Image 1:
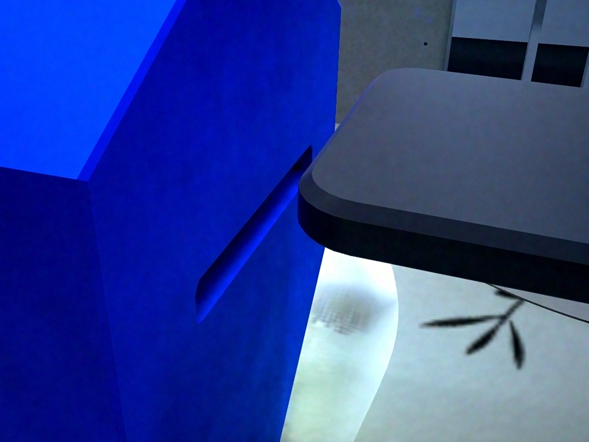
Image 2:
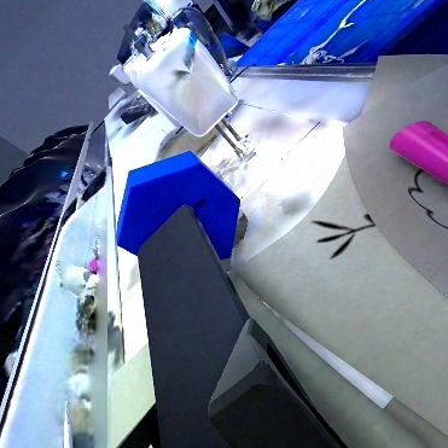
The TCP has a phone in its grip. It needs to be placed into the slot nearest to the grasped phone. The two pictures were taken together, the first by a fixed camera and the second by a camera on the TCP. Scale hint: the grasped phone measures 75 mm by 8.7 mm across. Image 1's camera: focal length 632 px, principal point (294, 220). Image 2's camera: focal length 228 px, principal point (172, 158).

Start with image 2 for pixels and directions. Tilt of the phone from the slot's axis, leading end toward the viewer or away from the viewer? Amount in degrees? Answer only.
toward, 1.1°
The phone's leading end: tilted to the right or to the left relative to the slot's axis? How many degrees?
left, 0.3°
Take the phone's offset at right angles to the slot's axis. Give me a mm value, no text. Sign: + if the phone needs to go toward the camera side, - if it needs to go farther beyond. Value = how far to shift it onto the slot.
-18.8
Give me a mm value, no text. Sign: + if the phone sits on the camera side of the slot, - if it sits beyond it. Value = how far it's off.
18.8
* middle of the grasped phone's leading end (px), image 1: (341, 132)
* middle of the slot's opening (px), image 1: (266, 216)
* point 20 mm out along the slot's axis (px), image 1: (349, 230)
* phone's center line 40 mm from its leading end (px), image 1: (555, 165)
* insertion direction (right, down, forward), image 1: [-0.95, -0.16, 0.26]
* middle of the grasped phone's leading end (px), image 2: (162, 227)
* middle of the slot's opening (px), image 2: (180, 222)
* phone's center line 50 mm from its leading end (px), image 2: (174, 267)
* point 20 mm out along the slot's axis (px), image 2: (185, 234)
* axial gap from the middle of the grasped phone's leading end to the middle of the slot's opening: 18.7 mm
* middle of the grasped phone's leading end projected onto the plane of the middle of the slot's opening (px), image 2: (159, 215)
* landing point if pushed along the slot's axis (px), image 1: (253, 121)
